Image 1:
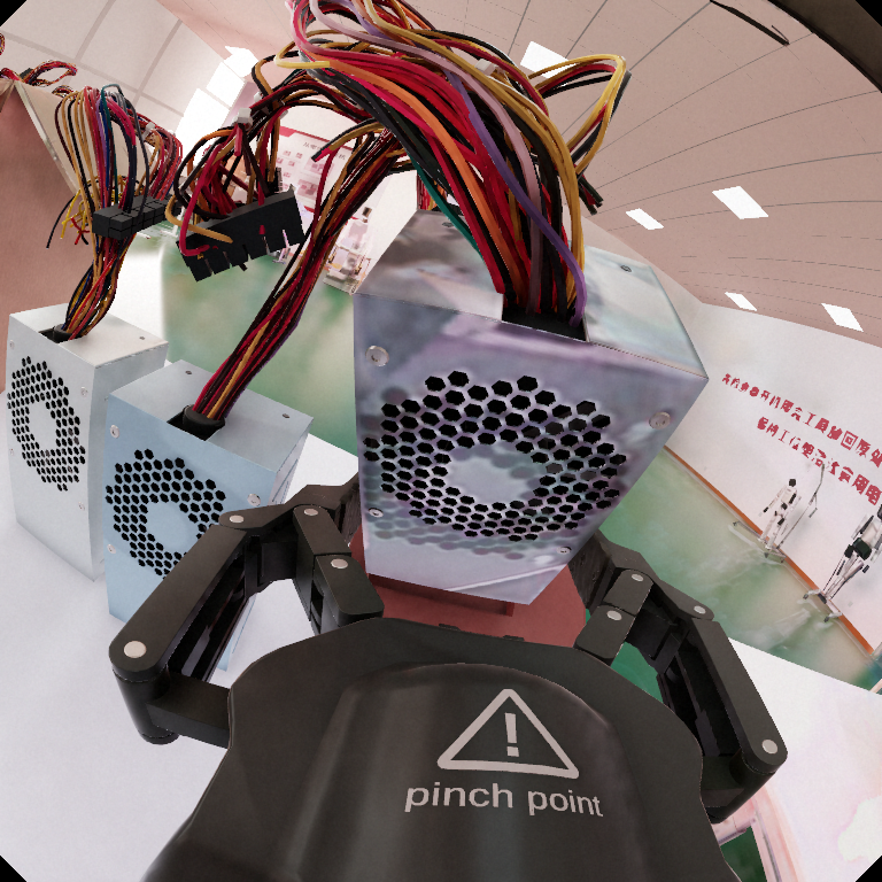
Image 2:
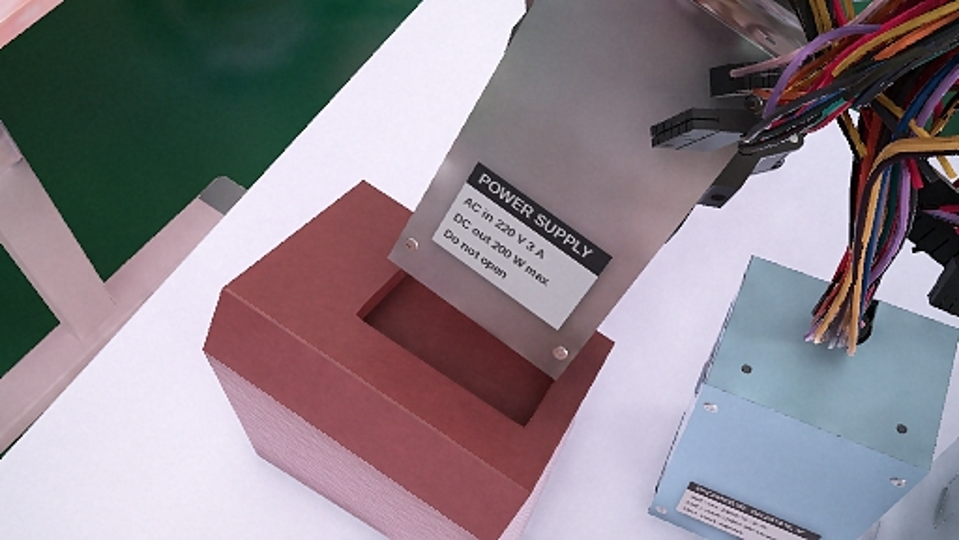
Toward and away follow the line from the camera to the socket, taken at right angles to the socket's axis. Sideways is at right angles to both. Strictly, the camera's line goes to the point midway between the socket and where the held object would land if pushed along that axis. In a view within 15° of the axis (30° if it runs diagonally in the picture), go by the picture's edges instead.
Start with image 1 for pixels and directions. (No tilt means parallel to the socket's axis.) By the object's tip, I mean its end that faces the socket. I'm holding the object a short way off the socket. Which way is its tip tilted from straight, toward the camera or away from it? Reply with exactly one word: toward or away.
away

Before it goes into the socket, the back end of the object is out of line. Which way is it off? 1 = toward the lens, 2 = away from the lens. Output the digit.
1

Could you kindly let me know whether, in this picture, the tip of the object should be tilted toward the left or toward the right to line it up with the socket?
The tip should be tilted toward the left.

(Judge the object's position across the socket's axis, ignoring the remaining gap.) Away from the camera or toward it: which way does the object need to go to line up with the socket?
away

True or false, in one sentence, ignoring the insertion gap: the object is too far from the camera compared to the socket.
False, it is not too far from the camera.

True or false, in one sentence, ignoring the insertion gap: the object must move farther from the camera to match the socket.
True, it must move farther from the camera.
